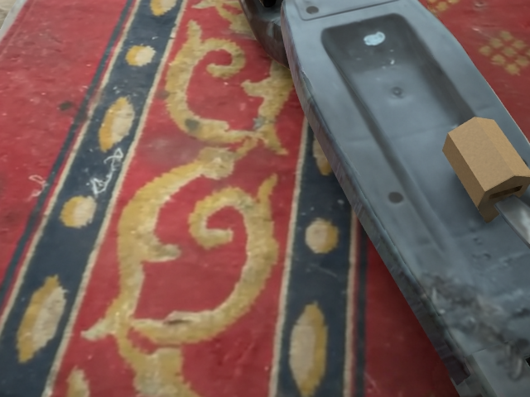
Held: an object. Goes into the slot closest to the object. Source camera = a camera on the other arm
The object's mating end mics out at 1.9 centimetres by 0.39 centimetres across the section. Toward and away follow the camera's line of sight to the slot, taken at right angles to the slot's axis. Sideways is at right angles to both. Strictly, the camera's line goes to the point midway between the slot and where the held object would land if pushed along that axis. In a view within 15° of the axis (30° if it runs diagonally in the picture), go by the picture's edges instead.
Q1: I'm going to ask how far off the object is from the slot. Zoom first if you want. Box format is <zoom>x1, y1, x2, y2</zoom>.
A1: <zoom>430, 170, 530, 270</zoom>
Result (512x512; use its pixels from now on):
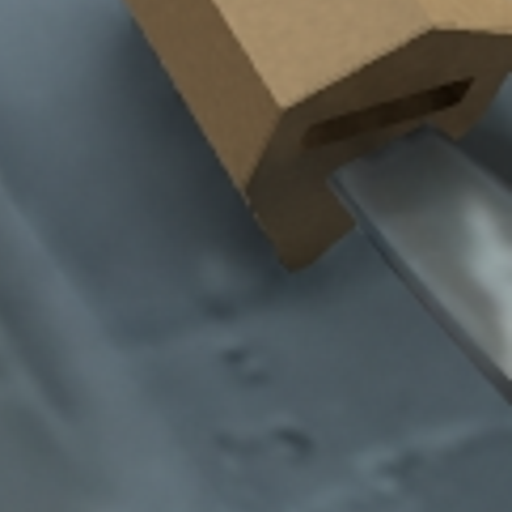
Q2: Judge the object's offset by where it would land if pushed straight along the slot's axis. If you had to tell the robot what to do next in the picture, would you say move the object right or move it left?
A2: I'd say move it right.
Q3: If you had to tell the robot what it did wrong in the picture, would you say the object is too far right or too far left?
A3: I'd say it's too far left.
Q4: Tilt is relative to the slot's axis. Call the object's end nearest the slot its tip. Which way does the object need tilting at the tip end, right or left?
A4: Right
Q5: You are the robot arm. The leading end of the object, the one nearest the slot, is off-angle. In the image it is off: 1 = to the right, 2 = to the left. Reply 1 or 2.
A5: 2
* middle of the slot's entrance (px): [385, 114]
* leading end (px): [377, 150]
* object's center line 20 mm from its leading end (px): [499, 276]
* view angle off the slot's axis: 68 deg
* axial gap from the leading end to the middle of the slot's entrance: 3.8 mm
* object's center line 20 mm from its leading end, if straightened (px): [468, 291]
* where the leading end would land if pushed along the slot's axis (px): [361, 124]
